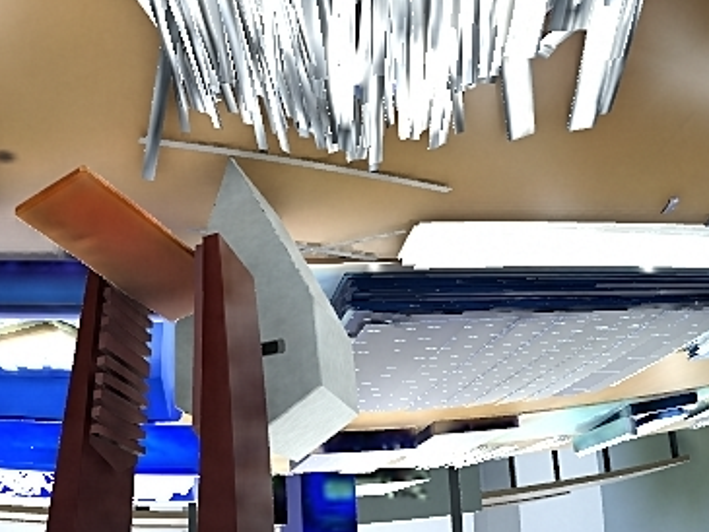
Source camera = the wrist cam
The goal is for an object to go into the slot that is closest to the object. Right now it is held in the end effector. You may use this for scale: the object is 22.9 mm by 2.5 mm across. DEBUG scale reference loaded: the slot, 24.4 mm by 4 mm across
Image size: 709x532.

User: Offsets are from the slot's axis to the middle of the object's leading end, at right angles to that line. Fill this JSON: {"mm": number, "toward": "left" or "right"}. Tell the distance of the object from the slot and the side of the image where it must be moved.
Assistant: {"mm": 3.7, "toward": "left"}
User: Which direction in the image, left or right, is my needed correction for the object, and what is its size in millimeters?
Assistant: Left, 3.7 mm
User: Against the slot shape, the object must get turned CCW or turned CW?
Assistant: CW
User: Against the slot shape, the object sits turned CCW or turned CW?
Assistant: CCW
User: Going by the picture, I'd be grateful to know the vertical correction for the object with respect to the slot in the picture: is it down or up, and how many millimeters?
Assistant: Down, 3.8 mm
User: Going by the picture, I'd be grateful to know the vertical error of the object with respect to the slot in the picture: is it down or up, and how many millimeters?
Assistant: Up, 3.8 mm
